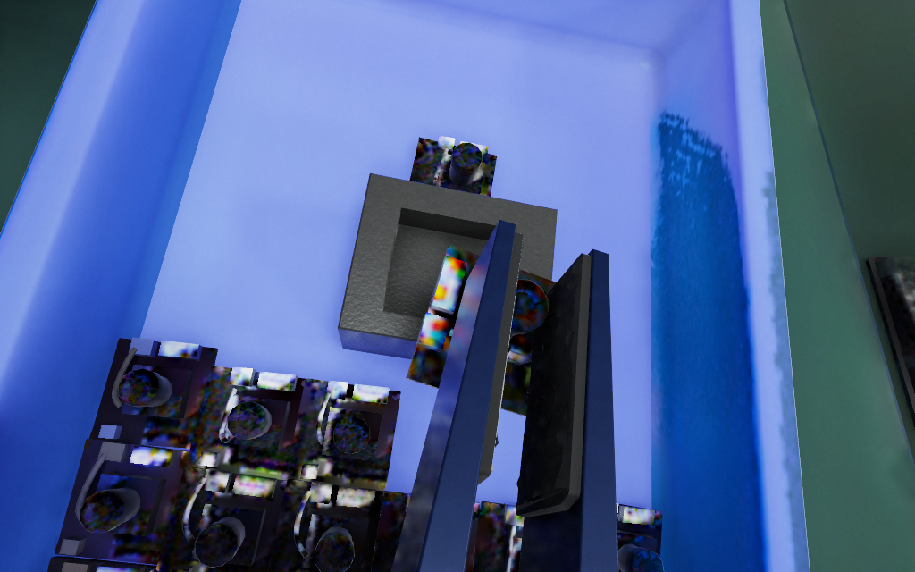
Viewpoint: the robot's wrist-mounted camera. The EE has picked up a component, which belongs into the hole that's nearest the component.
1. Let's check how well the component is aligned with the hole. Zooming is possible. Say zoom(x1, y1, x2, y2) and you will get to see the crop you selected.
zoom(250, 22, 800, 572)
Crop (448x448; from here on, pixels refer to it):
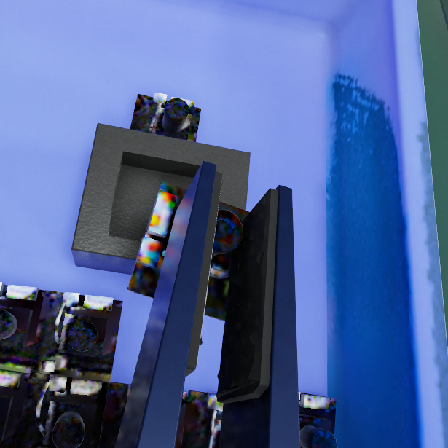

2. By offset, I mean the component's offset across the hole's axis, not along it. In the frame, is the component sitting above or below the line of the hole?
Below

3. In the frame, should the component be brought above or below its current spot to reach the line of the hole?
Above

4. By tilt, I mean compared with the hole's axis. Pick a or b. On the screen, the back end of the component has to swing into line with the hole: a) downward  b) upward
b

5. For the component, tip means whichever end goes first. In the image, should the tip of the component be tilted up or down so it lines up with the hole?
down

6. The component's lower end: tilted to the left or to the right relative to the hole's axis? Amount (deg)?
2.2 deg left

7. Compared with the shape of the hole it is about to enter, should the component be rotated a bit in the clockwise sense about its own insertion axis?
No

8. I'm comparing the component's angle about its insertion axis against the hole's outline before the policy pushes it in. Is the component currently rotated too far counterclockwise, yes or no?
No.

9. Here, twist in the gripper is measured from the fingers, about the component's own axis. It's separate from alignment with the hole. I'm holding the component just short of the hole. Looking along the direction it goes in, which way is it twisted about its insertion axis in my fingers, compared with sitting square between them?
Clockwise
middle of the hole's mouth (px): (159, 199)
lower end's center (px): (197, 253)
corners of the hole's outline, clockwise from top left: (121, 150), (208, 167), (199, 250), (106, 235)
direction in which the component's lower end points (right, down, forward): [-0.19, 0.23, 0.95]
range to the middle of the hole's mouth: 19.3 cm
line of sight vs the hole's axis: 20.5 deg
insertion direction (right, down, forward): [-0.16, 0.29, 0.94]
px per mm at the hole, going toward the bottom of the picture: 2.1
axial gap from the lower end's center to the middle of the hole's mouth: 41 mm
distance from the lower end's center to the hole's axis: 34 mm
